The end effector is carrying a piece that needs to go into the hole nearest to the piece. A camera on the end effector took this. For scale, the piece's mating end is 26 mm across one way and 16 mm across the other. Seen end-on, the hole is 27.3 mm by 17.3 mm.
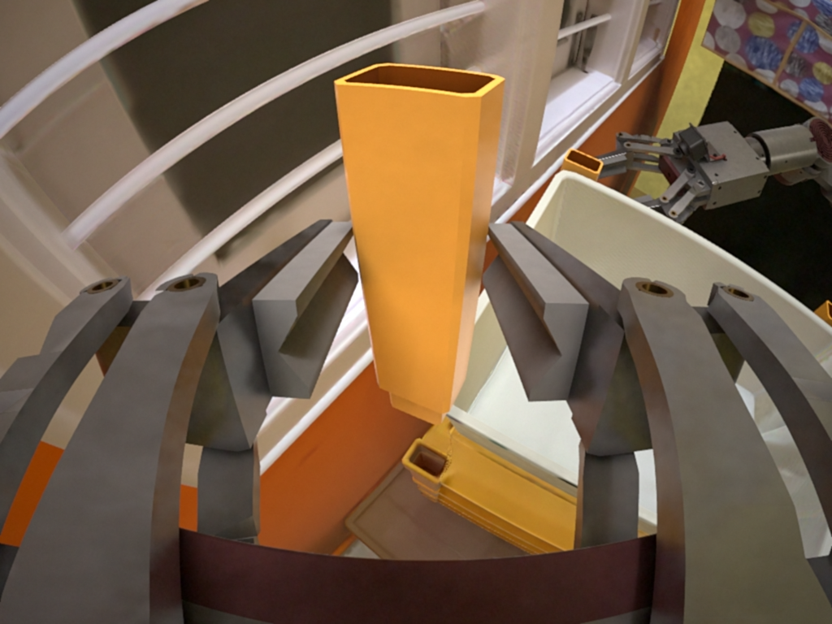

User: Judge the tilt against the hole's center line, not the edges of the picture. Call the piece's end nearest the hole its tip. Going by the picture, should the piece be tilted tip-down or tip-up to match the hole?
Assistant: tip-up
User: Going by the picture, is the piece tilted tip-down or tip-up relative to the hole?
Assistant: tip-down
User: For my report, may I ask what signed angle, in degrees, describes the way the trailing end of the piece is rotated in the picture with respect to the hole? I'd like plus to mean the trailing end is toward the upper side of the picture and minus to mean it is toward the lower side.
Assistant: +12°
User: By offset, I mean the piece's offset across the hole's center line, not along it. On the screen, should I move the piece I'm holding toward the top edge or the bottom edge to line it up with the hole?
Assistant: bottom
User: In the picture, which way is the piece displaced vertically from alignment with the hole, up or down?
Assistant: Up
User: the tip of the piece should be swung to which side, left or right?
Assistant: right
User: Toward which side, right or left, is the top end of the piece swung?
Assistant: right
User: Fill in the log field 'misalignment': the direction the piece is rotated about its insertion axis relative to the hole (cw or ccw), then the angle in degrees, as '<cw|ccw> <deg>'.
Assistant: ccw 7
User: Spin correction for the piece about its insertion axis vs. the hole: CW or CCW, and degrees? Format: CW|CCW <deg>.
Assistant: CW 7
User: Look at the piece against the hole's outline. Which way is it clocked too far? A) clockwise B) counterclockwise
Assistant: B
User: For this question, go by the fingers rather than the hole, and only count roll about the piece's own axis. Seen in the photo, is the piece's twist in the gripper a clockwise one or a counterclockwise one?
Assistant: It's a clockwise twist.
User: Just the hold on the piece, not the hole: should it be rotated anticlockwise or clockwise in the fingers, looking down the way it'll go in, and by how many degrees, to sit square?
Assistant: Anticlockwise, 25°
